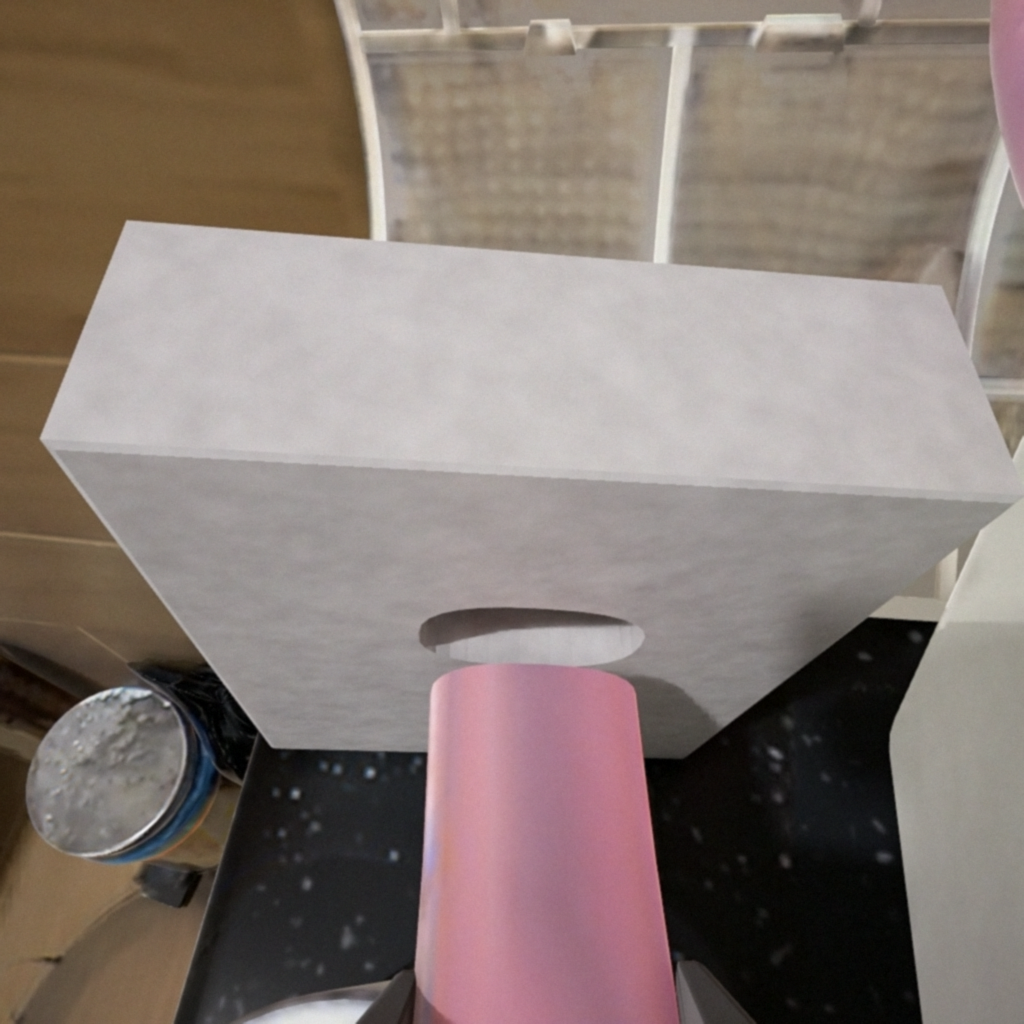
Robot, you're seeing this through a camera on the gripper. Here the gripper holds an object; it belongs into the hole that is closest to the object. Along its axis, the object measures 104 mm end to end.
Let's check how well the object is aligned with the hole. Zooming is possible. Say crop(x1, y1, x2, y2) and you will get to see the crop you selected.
crop(160, 434, 750, 1024)
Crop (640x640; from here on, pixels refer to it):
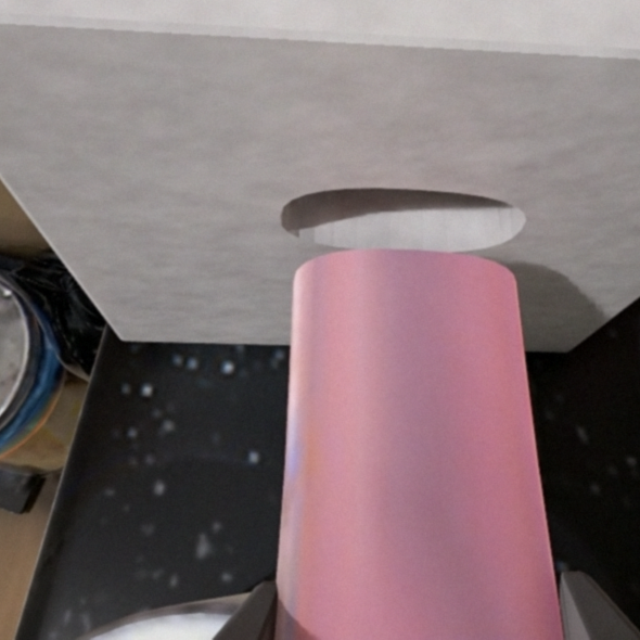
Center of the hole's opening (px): [402, 223]
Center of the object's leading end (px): [404, 287]
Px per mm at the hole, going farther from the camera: 2.2
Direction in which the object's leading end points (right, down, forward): [-0.01, -0.74, 0.67]
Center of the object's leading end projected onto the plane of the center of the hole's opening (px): [403, 224]
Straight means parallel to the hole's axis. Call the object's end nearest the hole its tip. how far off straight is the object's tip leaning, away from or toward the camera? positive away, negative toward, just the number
+11°
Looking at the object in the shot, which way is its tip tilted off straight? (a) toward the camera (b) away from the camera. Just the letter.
b
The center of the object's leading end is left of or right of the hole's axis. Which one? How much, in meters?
Right, 0.0002 m
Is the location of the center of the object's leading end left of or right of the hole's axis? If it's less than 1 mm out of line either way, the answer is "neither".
neither
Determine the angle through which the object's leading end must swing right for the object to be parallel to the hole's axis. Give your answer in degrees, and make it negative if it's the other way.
1
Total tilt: 11 deg
